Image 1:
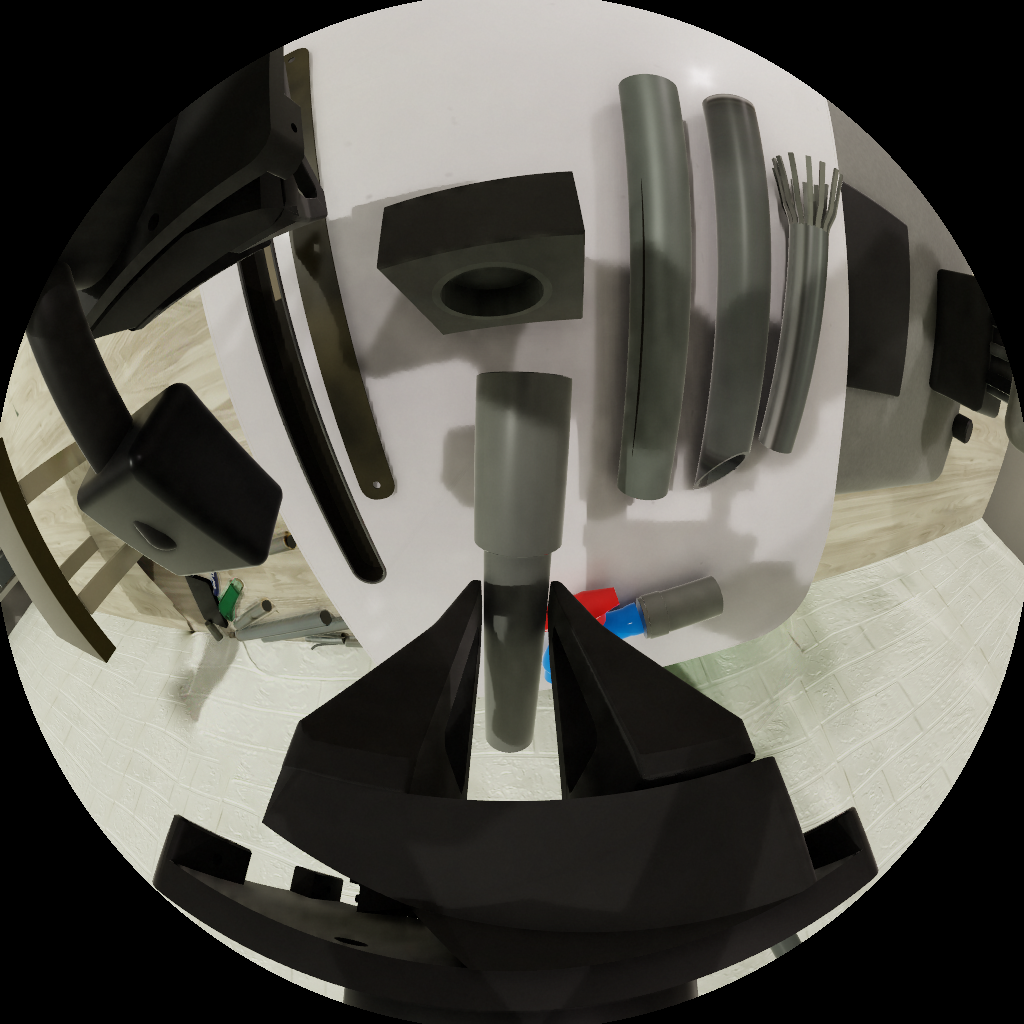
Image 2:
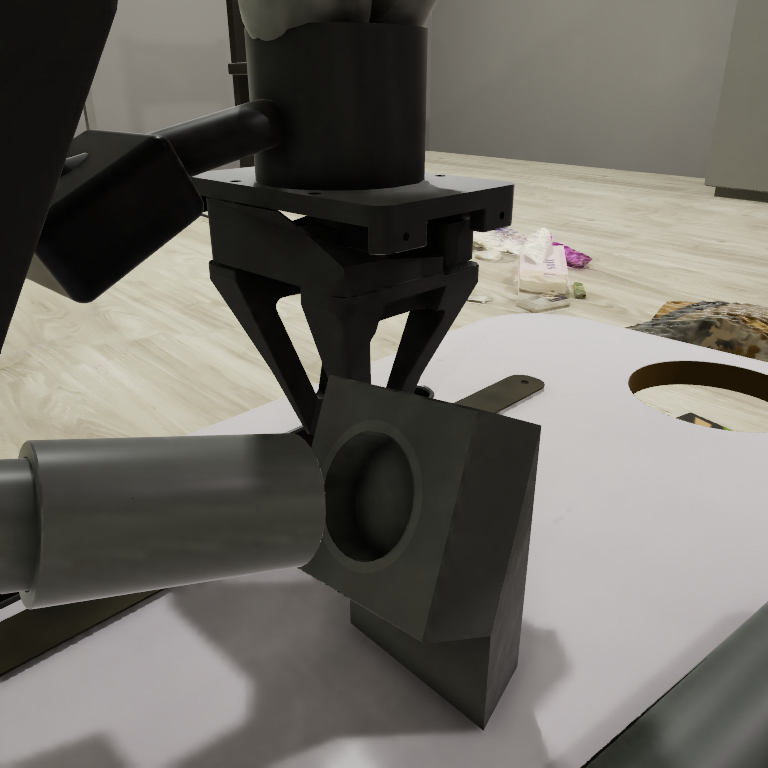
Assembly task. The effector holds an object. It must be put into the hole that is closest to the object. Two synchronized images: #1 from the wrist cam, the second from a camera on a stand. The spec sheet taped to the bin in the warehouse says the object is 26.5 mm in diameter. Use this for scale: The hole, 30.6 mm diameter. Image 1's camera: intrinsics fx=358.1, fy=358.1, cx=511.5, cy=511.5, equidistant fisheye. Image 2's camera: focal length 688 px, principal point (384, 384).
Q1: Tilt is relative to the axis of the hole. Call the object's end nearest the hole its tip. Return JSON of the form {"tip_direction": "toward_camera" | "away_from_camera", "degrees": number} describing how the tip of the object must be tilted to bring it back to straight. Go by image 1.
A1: {"tip_direction": "away_from_camera", "degrees": 11.6}
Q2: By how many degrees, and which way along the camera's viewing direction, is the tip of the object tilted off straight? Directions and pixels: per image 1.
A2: 11.6° toward the camera
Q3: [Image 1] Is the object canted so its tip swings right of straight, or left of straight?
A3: Right
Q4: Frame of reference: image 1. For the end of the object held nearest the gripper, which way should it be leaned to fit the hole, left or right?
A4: right
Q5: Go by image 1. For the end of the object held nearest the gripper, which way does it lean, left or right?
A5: left
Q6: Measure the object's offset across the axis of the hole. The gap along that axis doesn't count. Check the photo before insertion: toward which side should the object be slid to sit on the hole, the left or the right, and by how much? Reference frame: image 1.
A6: The left, 8 mm
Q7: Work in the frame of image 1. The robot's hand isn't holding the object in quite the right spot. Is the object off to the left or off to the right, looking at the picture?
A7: It's off to the right.
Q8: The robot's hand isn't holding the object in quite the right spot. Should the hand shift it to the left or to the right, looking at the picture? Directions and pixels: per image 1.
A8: It should shift it to the left.
